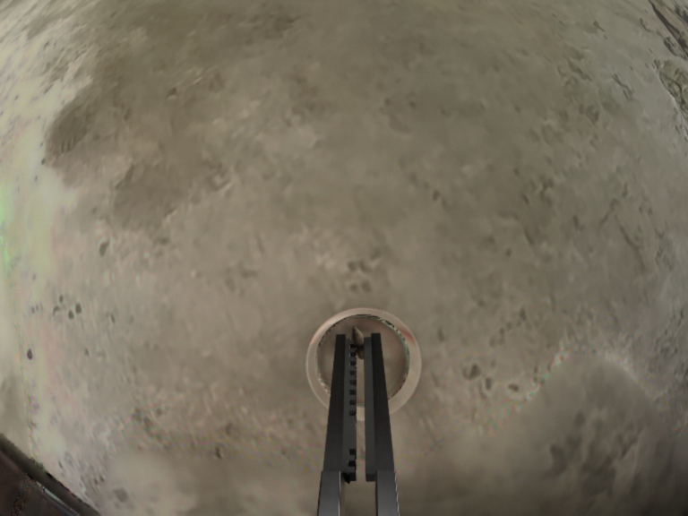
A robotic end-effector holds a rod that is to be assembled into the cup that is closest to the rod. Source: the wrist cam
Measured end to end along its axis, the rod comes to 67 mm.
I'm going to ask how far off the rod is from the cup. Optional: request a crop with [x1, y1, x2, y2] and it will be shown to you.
[240, 230, 480, 470]
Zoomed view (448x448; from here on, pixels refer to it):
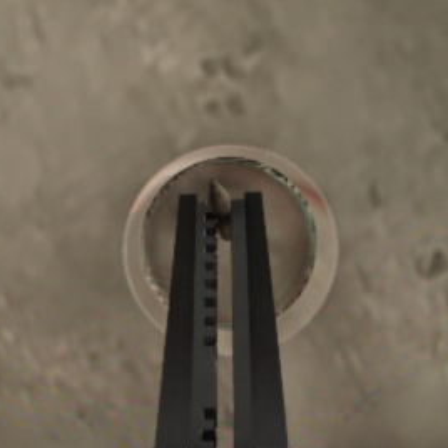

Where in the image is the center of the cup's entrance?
(231, 251)

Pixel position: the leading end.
(228, 233)

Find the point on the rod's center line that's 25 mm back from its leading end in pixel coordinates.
(224, 219)

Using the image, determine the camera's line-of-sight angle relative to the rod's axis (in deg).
8

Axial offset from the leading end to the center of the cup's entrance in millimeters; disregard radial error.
Can't tell exactly from nearly end-on: about 0 to 10 mm. A side view would help.

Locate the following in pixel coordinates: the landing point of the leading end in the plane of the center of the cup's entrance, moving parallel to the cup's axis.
(228, 233)

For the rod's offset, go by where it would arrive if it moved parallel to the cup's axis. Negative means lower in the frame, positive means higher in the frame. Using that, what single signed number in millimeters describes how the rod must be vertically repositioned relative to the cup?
-4.9 mm

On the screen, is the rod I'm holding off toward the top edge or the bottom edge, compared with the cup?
top

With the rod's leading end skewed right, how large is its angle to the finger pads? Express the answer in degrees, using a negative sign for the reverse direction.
1

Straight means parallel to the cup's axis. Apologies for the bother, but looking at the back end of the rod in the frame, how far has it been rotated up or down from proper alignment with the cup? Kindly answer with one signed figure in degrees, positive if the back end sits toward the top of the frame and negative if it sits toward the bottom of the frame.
+10°

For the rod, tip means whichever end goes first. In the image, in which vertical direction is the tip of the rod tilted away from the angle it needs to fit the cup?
Down

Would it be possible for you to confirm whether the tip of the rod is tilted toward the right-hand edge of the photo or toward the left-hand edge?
It is tilted toward the right-hand edge.

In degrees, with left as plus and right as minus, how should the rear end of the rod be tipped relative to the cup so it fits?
-3°
